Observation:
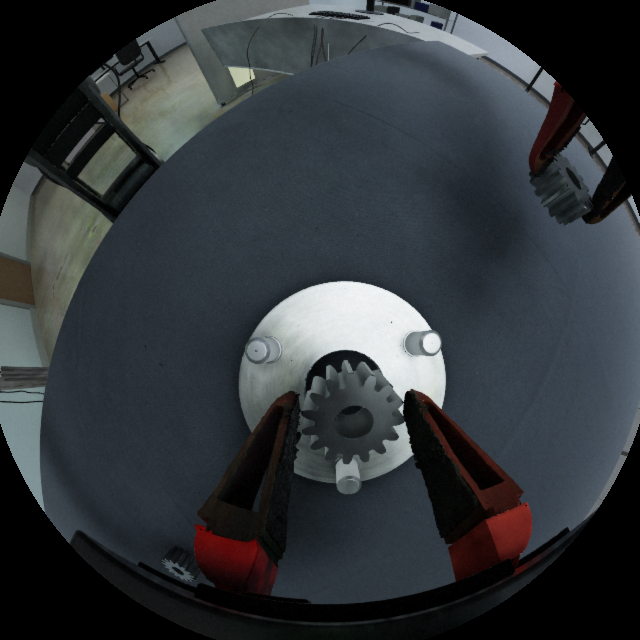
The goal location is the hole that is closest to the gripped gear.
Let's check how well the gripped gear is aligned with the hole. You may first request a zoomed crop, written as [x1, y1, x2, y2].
[280, 320, 430, 470]
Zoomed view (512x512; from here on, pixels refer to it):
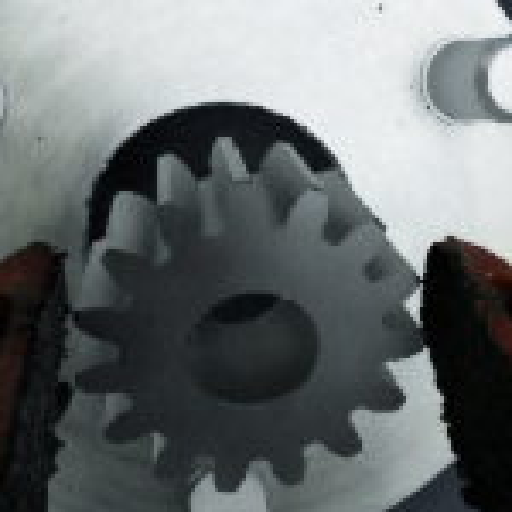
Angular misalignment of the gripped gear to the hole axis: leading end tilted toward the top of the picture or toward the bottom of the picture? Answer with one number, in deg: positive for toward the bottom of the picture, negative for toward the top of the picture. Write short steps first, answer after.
Leading end at (234, 276)
20 mm back along its center line: (248, 334)
If it were straight, that would be at (247, 315)
The difference has a component of 18.8 px toward the bottom of the picture
At about 7.62 px/mm, that's 18.8 / 7.62 = 2.5 mm
Its rear end leans asin(2.5 / 20) = 7° that way, so its leading end points toward the top of the picture
=> -7
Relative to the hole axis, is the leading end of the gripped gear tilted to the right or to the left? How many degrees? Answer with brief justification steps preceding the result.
Leading end at (234, 276)
20 mm back along its center line: (248, 334)
If it were straight, that would be at (247, 315)
The difference has a component of 1.5 px to the right
At about 8.16 px/mm, that's 1.5 / 8.16 = 0.2 mm
Its rear end leans asin(0.2 / 20) = 1° that way, so its leading end points to the left
=> 1° left
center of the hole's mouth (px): (222, 241)
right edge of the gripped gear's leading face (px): (375, 270)
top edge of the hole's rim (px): (223, 102)
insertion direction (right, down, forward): [0.04, 0.10, 0.99]
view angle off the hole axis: 12°
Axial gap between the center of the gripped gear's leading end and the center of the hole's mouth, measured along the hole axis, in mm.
Hard to tell from nearly end-on: probably 19 to 35 mm. A side view would help.
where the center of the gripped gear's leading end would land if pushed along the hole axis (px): (221, 239)
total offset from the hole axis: 0.5 mm
